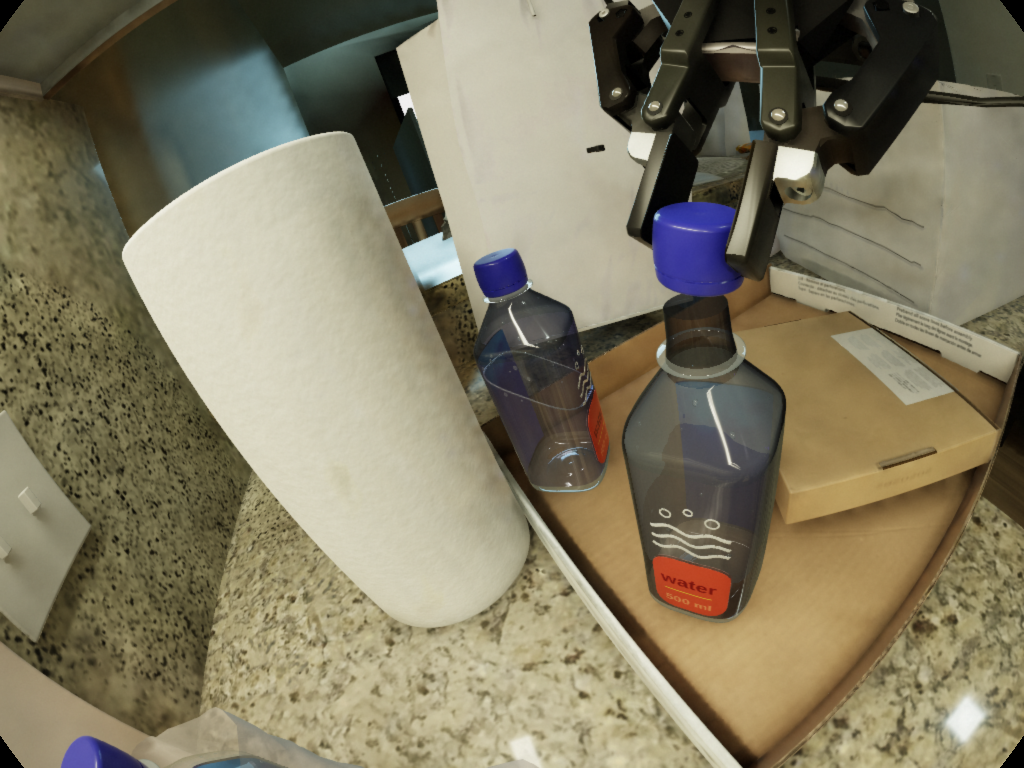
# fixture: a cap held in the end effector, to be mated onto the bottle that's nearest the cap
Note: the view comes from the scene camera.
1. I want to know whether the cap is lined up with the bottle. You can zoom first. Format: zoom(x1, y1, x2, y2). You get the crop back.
zoom(570, 160, 770, 360)
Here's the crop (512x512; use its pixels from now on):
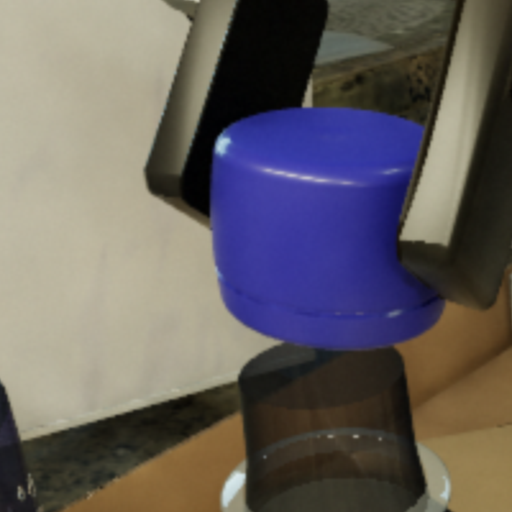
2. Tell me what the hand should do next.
Swing the cap's rear end 9° left and 3° away from the camera, pivoting on its leading end. Shift the cap 3 mm left. Then push it straight on.
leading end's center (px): (332, 299)
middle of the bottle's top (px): (320, 368)
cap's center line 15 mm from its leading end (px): (333, 188)
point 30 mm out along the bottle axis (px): (284, 148)
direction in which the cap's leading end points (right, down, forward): [0.19, 0.78, 0.60]
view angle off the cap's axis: 65°
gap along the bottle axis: 10 mm
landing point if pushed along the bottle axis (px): (341, 369)
